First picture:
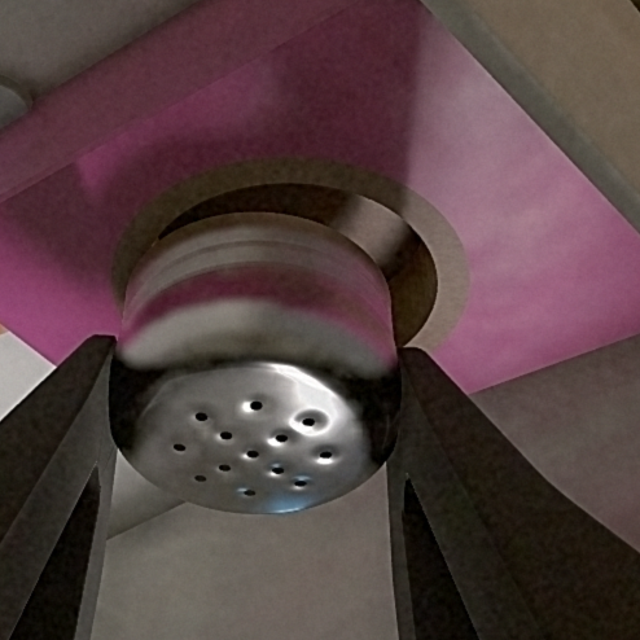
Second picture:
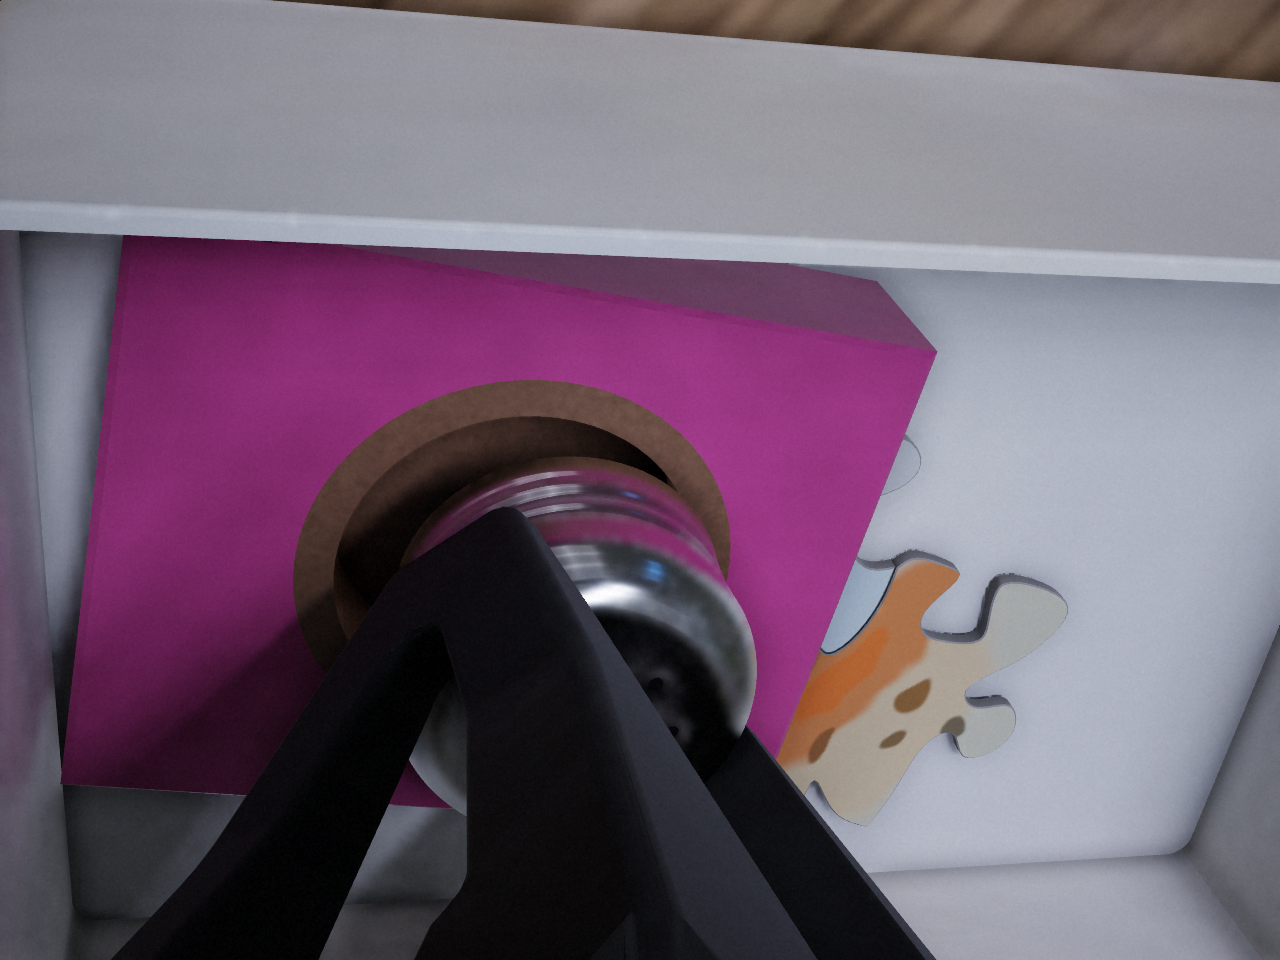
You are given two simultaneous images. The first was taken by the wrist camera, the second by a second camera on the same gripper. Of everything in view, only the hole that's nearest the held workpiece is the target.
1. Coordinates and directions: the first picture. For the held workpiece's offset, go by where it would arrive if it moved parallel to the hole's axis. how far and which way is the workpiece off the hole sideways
3.9 mm left
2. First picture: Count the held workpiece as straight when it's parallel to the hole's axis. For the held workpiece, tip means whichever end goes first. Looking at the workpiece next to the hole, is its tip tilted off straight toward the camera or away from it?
Its tip is tilted off away from the camera.
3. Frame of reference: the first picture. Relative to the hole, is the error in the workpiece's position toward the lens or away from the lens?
Away from the lens
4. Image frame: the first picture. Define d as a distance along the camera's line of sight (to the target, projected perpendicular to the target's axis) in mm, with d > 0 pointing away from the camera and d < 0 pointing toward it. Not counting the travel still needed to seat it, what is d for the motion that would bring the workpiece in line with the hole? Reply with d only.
-1.8
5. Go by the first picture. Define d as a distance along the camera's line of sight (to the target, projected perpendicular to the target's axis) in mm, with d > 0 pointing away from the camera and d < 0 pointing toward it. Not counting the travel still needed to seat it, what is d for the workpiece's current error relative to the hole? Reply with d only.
1.8
